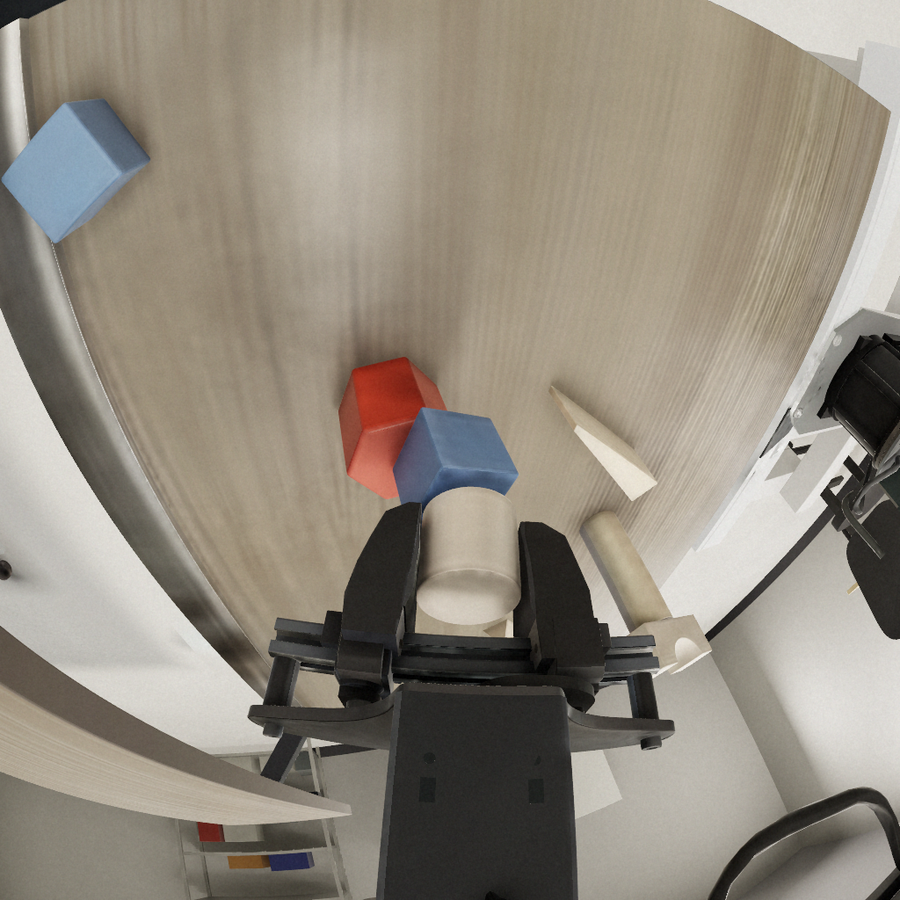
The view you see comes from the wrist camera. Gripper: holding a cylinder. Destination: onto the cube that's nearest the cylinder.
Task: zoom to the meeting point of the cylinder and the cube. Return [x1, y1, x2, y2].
[360, 360, 610, 610]
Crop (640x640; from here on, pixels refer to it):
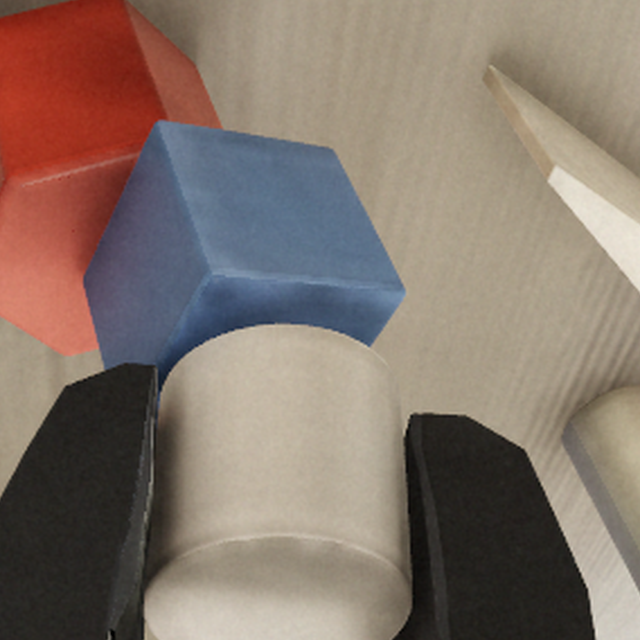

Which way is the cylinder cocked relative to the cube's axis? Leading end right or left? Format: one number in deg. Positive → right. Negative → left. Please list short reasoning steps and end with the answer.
Leading end at (280, 408)
20 mm back along its center line: (279, 543)
If it were straight, that would be at (331, 544)
The difference has a component of 48.1 px left
At about 8.98 px/mm, that's 48.1 / 8.98 = 5.4 mm
Its tail end leans asin(5.4 / 20) = 16° that way, so its leading end points right
Answer: 16

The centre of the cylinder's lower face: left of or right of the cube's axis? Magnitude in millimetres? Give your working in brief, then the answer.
Leading end at (280, 408), cube at (263, 368)
Gap along the axis ≈ 6.6 mm
Pushed straight on, it lands at (265, 367)
Its miss has a component of 2.3 px right
Scale that way ≈ 7.98 px/mm
Offset = 2.3 / 7.98 = 0.3 mm
Answer: right, 0.3 mm

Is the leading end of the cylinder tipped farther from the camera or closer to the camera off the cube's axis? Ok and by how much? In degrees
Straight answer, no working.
farther, 8 deg
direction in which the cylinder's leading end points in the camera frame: [0.03, -0.65, 0.76]
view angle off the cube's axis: 53 deg
